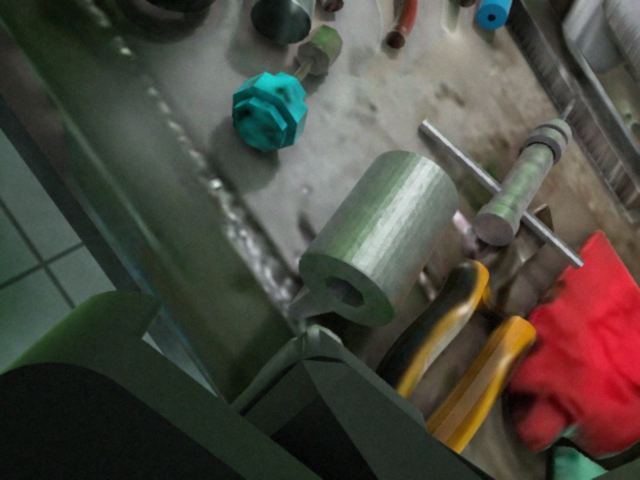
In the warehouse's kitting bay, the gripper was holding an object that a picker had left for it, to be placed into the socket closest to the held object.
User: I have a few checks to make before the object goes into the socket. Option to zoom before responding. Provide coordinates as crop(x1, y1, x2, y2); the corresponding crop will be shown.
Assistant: crop(300, 250, 440, 390)
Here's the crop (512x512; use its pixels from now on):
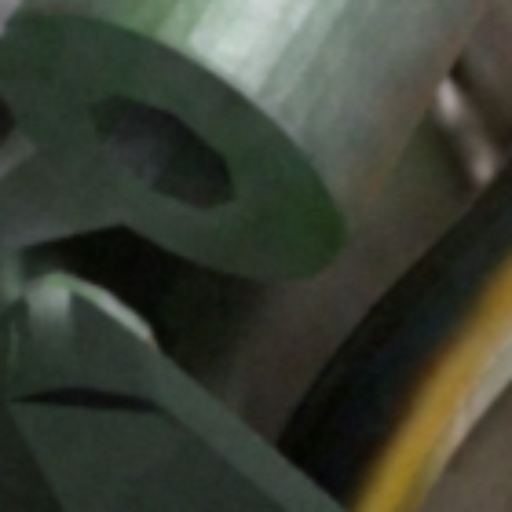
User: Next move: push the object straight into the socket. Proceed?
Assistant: No. Shift the object 3 mm left and 4 mm away from the camera. Then slide it straight in.
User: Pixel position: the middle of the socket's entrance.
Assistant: [161, 153]
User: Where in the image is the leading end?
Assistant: [100, 315]
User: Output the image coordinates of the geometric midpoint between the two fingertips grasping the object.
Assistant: [4, 445]
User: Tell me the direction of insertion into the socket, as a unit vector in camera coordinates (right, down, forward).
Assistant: [0.52, -0.70, 0.49]
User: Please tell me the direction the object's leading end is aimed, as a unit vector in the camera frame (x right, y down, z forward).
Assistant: [0.52, -0.71, 0.47]
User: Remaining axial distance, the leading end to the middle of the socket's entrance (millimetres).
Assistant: 17 mm
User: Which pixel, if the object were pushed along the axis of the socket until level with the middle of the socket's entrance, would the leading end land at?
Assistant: [205, 154]
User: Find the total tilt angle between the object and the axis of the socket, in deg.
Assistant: 1 degree
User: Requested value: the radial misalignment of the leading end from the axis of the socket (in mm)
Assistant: 5 mm
